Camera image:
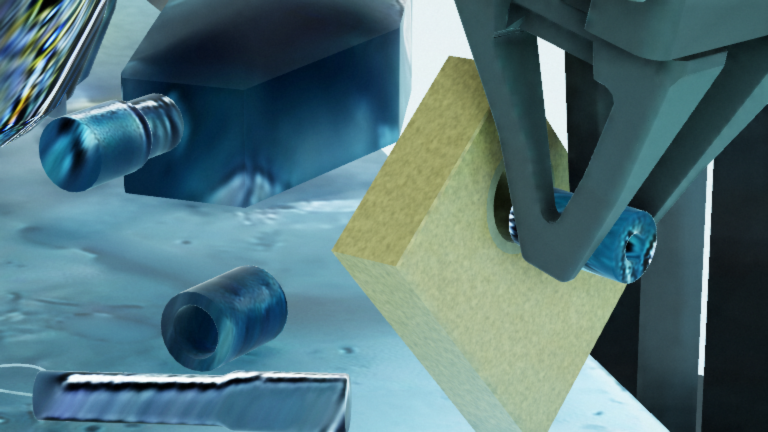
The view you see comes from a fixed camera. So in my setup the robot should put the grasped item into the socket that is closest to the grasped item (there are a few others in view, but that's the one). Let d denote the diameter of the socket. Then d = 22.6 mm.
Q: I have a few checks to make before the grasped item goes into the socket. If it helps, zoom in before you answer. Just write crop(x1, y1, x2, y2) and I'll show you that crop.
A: crop(490, 40, 740, 290)
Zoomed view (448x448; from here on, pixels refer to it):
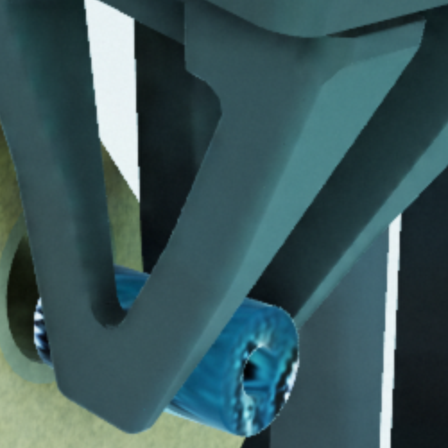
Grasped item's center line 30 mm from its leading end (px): (244, 367)
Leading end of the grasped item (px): (70, 312)
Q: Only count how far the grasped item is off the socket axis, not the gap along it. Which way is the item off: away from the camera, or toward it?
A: away
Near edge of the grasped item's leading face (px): (35, 304)
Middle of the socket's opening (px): (56, 282)
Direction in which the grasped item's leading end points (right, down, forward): [-0.73, -0.25, 0.64]
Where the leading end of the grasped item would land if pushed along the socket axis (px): (62, 310)
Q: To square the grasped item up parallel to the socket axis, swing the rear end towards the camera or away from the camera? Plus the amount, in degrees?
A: Away, 1.9°
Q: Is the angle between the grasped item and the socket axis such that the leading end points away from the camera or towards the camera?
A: Away
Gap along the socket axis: 1.4 mm
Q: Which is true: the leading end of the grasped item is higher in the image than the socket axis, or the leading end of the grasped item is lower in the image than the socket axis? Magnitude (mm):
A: Lower, 3.5 mm
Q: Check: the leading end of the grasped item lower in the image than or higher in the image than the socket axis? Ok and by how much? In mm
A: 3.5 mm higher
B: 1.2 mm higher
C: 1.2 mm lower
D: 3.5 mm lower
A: D
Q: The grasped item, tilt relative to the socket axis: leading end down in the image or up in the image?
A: Up
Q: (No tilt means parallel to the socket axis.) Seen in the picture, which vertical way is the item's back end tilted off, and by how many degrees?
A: Down, 4.5°
